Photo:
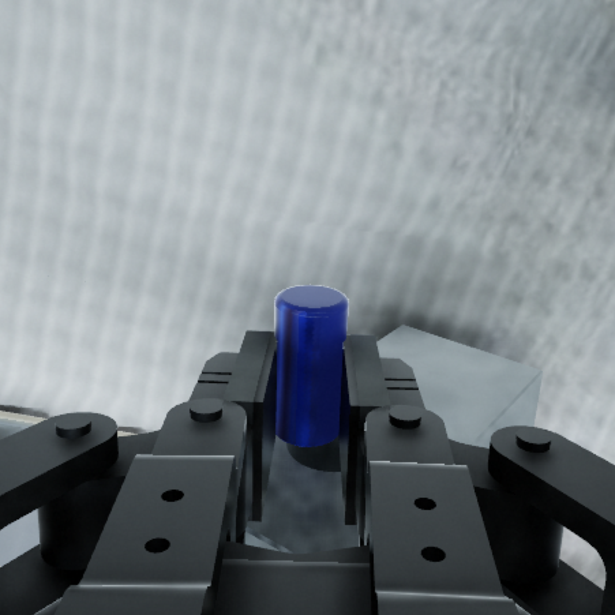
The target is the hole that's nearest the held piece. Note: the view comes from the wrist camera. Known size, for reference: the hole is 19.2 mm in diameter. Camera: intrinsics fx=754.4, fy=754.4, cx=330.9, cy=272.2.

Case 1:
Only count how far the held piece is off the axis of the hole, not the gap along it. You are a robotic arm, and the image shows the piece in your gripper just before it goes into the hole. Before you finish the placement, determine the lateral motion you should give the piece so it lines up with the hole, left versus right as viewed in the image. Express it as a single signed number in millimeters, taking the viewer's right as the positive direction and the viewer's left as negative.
+5.3 mm

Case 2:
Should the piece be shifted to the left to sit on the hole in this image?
No

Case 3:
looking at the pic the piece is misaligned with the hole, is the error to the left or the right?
to the left

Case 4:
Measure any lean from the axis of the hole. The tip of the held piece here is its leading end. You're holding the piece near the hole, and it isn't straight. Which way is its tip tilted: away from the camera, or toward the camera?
toward

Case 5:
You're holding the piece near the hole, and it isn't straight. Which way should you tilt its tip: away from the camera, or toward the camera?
away

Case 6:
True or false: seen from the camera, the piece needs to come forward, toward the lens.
False

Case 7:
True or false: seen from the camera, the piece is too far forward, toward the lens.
True
